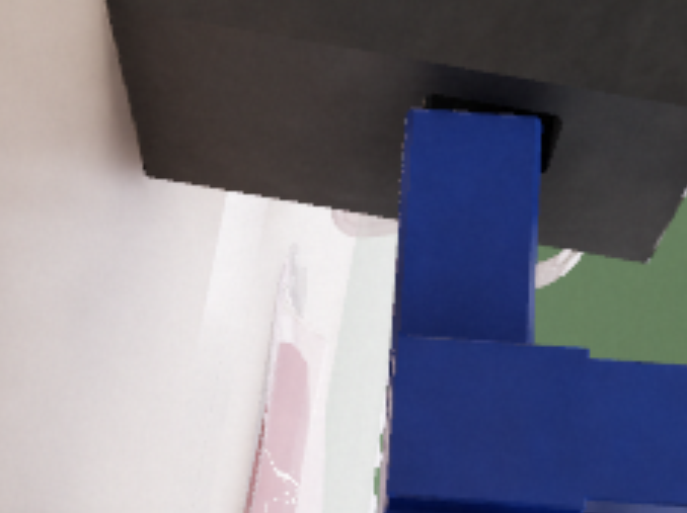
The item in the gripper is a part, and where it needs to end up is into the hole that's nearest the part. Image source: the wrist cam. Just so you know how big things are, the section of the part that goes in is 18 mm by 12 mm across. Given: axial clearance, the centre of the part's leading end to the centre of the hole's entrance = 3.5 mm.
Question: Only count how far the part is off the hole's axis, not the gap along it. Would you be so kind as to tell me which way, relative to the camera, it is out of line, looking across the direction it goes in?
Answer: Toward the camera
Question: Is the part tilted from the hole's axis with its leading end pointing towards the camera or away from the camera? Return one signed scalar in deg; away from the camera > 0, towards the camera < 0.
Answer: 1
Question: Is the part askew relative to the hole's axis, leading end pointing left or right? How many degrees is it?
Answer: 6° left
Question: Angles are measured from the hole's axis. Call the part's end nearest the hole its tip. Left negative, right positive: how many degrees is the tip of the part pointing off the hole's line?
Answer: -6°
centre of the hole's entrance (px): (487, 135)
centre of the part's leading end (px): (470, 137)
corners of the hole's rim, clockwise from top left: (424, 92), (565, 116), (545, 176), (415, 153)
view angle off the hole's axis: 53°
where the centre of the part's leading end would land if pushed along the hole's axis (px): (473, 115)
